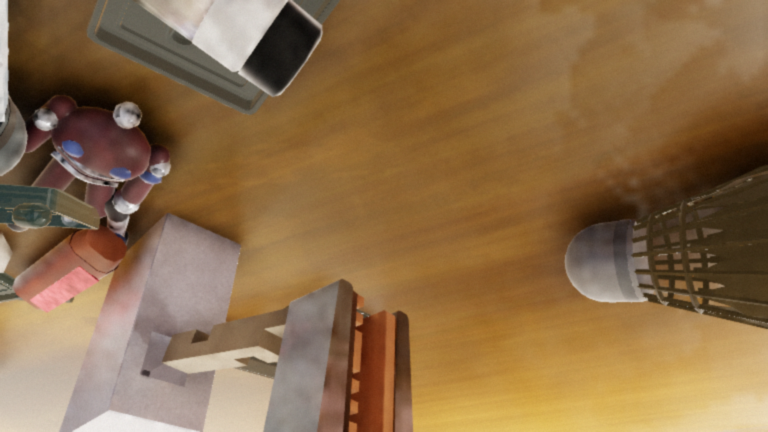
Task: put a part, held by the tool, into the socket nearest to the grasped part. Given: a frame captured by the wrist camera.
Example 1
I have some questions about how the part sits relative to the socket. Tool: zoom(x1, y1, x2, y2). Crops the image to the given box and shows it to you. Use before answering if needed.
zoom(120, 290, 260, 430)
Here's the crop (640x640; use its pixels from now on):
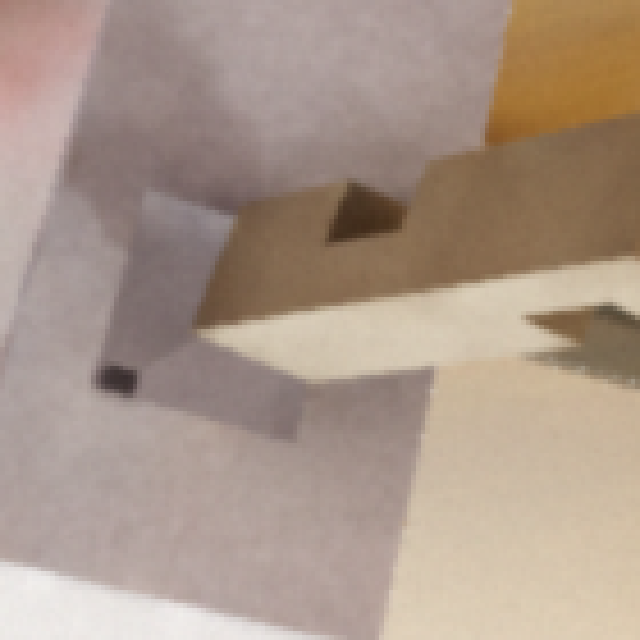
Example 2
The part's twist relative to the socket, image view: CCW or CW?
CW
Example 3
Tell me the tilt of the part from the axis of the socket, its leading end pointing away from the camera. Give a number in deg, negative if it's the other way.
4
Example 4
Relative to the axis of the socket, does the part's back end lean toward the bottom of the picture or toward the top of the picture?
down
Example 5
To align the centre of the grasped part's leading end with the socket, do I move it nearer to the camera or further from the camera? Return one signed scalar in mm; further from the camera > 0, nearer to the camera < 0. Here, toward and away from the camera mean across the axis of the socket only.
-3
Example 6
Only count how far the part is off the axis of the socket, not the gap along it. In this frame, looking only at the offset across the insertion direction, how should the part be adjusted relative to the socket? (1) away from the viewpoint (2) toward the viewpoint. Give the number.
2
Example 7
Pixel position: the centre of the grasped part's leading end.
(275, 293)
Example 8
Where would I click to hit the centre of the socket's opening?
(220, 315)
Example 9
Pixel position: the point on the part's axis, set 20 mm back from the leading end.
(431, 265)
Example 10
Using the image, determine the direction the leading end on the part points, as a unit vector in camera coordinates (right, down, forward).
[-0.71, 0.24, 0.66]
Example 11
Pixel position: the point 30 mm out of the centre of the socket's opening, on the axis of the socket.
(445, 177)
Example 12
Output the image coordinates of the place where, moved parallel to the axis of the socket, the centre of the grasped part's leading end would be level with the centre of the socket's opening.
(261, 302)
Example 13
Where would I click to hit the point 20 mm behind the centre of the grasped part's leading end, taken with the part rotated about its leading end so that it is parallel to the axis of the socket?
(423, 203)
